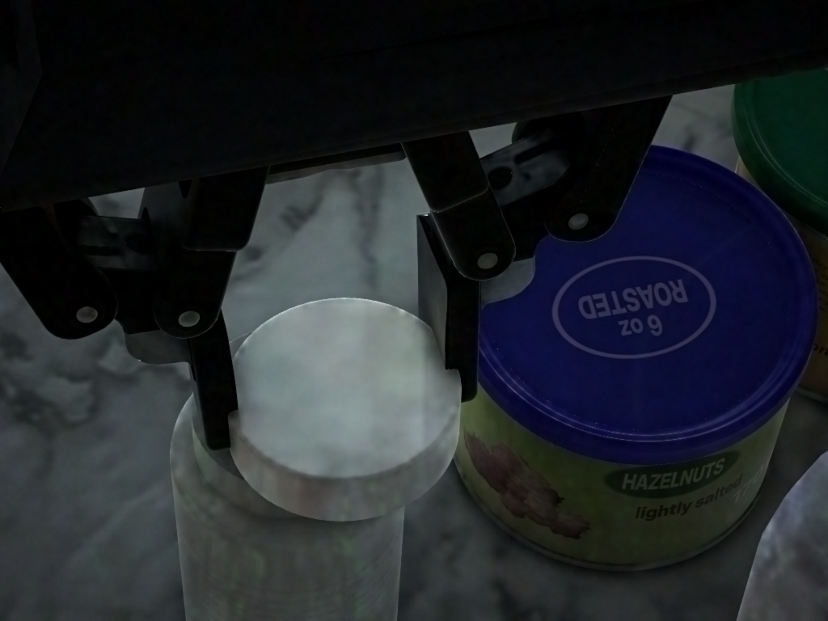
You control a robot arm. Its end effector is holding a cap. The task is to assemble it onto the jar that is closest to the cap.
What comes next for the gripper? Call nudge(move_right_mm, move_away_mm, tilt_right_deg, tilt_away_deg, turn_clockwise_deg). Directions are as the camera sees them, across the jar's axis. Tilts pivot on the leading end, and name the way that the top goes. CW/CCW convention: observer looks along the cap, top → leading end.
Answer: nudge(-11.4, 9.6, 1, -4, 0)
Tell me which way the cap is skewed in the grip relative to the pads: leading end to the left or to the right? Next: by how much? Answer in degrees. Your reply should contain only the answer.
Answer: Left, 1 deg
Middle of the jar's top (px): [288, 404]
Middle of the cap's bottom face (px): [343, 426]
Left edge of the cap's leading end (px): [227, 427]
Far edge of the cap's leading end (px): [343, 335]
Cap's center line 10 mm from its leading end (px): [343, 397]
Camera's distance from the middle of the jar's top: 45.7 cm
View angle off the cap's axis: 36 deg
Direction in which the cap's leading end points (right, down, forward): [-0.02, 0.63, 0.77]
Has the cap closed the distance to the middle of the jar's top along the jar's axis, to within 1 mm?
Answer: No
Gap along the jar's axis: 7 mm
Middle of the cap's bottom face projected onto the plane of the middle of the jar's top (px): [343, 443]
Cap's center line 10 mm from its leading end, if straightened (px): [344, 399]
